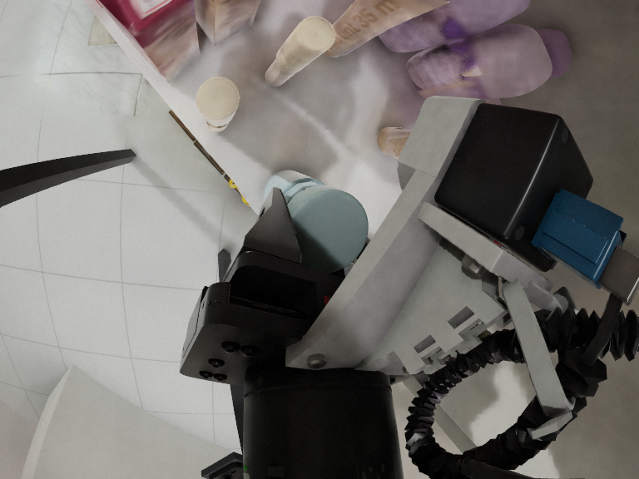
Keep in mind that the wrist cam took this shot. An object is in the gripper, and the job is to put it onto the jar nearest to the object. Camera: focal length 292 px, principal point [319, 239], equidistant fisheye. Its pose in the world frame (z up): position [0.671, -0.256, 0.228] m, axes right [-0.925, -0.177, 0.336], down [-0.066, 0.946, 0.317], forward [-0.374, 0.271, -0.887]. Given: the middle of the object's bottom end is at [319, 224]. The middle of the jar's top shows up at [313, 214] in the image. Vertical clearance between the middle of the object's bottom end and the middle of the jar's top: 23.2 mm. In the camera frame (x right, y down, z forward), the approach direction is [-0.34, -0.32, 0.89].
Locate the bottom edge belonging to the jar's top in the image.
[313, 242]
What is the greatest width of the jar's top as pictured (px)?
60
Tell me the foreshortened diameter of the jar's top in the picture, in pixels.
54
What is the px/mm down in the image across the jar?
1.6
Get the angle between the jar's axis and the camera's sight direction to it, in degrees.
23
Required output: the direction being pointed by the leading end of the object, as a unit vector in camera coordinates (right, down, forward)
[-0.33, -0.32, 0.89]
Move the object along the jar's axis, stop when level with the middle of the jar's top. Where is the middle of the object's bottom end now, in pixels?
[306, 214]
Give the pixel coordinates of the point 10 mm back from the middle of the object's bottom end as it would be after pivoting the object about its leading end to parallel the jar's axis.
[326, 230]
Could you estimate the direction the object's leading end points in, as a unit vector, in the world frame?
[0.00, 0.00, -1.00]
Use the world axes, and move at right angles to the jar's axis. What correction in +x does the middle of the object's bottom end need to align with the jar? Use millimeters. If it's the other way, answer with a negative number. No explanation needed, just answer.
-4.5
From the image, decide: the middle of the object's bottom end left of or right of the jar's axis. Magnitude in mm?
4.5 mm left
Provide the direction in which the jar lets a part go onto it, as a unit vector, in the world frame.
[0.00, 0.00, -1.00]
